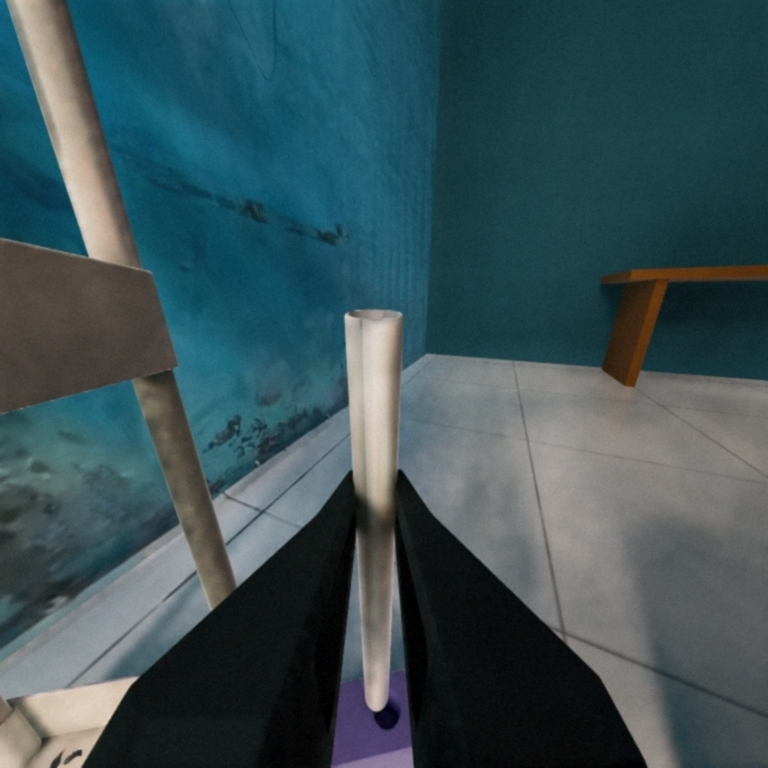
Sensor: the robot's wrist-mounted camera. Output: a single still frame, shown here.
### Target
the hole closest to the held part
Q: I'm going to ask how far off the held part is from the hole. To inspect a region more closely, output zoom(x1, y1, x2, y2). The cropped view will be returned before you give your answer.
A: zoom(260, 588, 440, 768)
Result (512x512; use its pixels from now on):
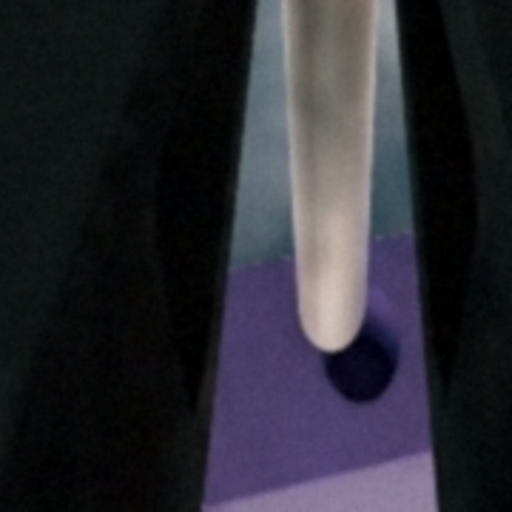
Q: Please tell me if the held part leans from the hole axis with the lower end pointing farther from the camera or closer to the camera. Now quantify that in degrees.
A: Farther, 6°
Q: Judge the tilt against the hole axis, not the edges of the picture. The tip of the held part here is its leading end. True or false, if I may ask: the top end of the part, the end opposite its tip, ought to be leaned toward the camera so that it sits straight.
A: False
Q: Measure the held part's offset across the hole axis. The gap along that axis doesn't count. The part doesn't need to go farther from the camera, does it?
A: Yes, it does.
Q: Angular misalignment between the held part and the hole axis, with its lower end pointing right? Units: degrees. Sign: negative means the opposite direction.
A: -1
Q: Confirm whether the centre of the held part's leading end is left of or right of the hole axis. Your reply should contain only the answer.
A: Left
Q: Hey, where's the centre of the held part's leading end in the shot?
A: [332, 299]
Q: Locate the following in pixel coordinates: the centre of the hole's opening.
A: [360, 339]
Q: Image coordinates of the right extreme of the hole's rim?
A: [400, 338]
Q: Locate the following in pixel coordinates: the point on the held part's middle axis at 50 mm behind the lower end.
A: [331, 199]
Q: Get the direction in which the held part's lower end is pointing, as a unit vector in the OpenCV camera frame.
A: [-0.01, 0.91, 0.42]
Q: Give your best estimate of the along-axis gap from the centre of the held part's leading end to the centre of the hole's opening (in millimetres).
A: 25 mm
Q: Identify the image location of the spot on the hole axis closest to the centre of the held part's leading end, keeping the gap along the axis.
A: [360, 280]
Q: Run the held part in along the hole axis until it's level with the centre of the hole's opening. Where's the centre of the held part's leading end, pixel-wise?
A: [333, 357]
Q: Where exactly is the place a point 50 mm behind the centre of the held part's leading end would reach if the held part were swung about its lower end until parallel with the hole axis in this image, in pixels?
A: [329, 163]
